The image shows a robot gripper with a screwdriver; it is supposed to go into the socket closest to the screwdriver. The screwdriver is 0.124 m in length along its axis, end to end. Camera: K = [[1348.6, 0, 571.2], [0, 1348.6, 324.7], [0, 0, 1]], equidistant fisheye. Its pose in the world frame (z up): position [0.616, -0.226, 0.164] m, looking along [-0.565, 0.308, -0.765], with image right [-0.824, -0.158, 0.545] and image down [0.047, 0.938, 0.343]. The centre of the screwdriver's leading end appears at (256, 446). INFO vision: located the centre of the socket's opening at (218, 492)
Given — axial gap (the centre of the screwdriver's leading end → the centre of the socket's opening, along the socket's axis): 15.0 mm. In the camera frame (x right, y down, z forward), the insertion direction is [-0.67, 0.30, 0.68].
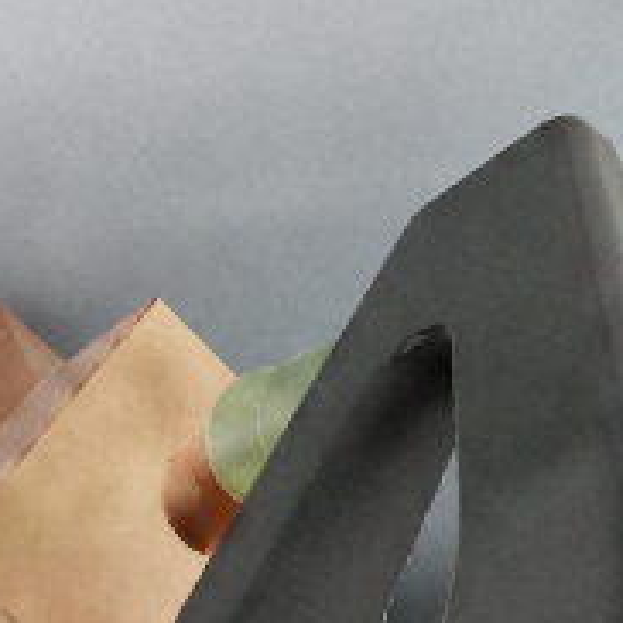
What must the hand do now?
Shift the screwdriver 2.3 mm down in the image and 4.0 mm away from the camera. Then slide it straight in.

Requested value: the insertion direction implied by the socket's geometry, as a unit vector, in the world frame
[0.19, 0.59, -0.78]

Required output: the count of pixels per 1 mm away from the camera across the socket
9.6

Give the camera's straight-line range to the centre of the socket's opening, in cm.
12.1 cm

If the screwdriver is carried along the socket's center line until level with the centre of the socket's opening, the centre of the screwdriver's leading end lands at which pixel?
(172, 484)

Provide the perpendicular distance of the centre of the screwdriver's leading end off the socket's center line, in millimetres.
4.6 mm
